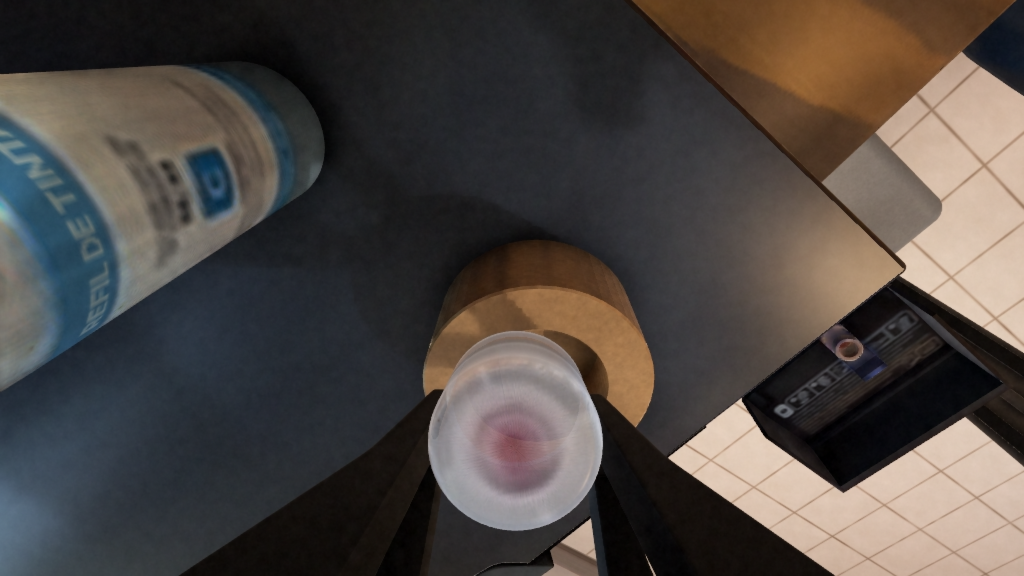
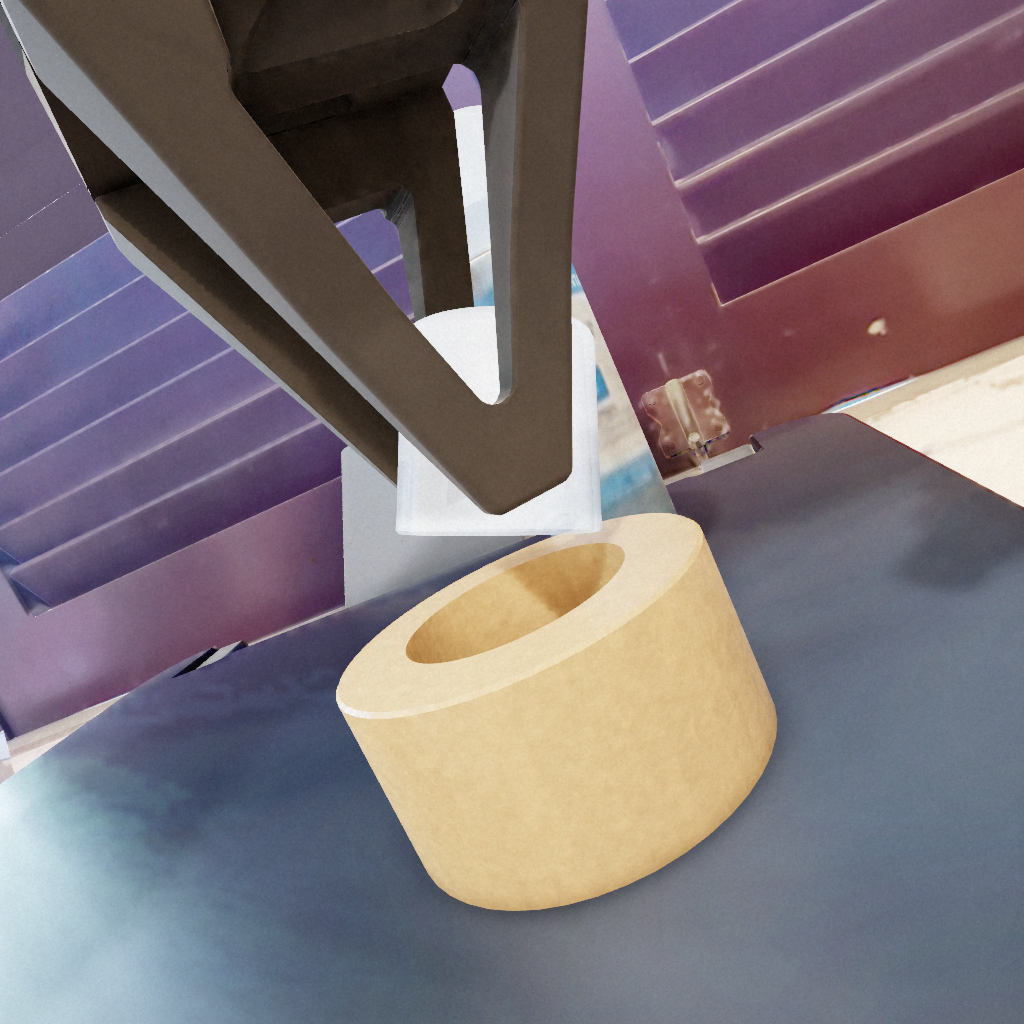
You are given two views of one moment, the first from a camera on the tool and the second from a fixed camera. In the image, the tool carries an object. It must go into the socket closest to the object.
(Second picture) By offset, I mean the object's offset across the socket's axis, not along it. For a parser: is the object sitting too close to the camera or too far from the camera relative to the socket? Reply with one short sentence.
It is too far from the camera.
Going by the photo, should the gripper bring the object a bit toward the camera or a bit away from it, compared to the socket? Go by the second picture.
A bit toward the camera, 6.9 mm.
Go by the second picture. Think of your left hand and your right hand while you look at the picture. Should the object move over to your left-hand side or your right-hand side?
It should move over to the left-hand side.
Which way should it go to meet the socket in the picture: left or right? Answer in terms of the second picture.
Left
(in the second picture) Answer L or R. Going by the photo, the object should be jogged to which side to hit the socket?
L
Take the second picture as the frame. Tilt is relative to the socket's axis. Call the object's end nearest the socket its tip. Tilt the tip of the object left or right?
Right
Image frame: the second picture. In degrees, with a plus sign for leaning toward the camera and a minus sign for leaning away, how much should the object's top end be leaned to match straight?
+8.0°
